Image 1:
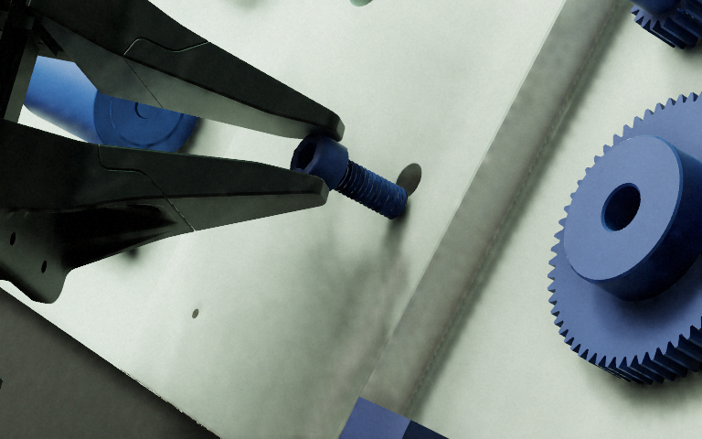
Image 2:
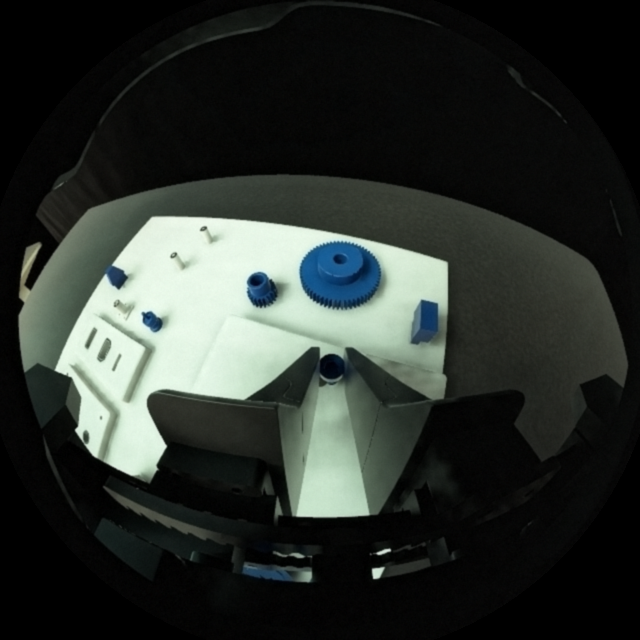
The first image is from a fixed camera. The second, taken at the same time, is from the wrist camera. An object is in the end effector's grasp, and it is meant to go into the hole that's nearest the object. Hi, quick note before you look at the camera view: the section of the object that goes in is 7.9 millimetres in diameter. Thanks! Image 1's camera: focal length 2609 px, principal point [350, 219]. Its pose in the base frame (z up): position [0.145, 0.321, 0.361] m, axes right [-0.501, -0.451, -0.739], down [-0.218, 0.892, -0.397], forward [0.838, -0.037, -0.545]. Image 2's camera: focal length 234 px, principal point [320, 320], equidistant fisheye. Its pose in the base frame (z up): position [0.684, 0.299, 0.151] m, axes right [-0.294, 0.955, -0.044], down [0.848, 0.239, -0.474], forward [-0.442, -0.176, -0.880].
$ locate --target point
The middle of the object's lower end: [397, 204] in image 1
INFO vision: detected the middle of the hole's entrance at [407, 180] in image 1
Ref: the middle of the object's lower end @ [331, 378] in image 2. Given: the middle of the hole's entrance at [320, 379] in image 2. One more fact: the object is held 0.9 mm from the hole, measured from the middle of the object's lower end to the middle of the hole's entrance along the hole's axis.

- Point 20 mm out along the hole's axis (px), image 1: [345, 145]
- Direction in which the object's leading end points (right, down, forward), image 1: [0.76, 0.40, 0.51]
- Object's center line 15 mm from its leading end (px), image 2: [331, 372]
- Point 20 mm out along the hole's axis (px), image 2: [318, 369]
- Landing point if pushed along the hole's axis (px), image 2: [331, 378]
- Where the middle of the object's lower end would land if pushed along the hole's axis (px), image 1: [400, 206]
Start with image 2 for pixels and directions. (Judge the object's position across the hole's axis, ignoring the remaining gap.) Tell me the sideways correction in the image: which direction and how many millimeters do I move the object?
Left, 6.5 mm
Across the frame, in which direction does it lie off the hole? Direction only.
right
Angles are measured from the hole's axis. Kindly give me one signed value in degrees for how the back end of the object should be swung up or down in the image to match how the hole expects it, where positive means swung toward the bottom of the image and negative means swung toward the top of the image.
-3°
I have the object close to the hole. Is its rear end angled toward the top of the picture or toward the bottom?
Bottom
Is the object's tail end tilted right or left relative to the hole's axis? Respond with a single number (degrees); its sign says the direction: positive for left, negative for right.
0
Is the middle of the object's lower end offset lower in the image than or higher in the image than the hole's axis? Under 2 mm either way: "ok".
ok
